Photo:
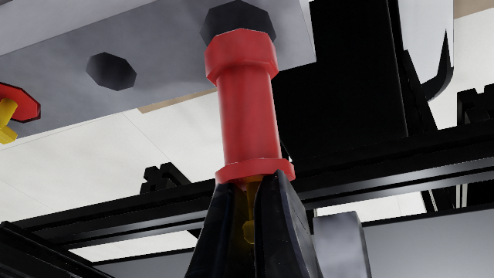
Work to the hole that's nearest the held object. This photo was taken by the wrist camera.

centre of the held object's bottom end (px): (239, 46)
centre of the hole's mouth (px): (238, 34)
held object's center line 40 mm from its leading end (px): (256, 183)
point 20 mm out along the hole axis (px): (234, 80)
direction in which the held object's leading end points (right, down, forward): [-0.11, -0.95, 0.30]
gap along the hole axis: 6.5 mm
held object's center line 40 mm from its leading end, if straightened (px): (231, 160)
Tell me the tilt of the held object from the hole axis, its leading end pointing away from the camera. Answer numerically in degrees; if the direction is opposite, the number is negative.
-20.1
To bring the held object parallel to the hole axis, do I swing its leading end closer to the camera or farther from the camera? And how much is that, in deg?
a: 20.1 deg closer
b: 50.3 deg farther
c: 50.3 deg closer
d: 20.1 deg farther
d
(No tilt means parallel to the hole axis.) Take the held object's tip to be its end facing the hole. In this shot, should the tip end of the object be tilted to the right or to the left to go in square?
It should be tilted to the right.
